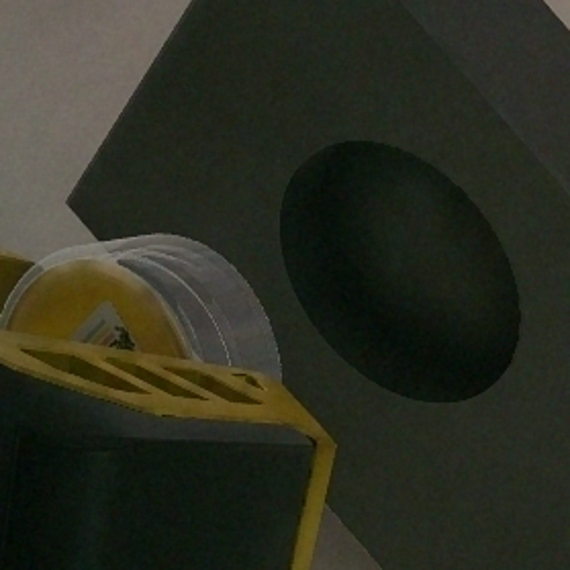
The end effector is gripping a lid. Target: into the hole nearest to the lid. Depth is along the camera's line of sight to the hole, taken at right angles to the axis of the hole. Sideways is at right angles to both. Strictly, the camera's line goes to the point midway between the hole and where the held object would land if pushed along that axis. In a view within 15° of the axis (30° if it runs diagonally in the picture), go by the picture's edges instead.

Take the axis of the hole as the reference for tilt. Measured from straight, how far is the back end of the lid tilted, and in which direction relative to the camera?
16°, toward the camera
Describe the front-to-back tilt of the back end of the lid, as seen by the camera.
Leaning toward the camera
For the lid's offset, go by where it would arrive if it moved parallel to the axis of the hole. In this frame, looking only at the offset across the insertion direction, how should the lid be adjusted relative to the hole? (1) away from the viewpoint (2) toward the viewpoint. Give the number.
2
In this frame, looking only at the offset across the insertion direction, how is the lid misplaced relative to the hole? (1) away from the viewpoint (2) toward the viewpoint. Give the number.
1
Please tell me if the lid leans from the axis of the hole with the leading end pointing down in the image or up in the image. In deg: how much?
Down, 14°
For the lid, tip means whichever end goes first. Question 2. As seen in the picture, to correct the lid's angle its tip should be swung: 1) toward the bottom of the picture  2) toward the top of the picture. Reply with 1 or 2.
2
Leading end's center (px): (171, 370)
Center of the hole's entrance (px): (394, 277)
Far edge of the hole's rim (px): (317, 330)
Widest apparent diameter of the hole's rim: 292 px
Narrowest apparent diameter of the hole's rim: 200 px
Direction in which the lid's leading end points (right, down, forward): [0.45, -0.10, 0.89]
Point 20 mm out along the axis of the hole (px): (300, 349)
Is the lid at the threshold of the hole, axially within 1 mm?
No
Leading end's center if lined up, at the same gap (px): (320, 333)
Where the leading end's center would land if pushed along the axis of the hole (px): (247, 317)
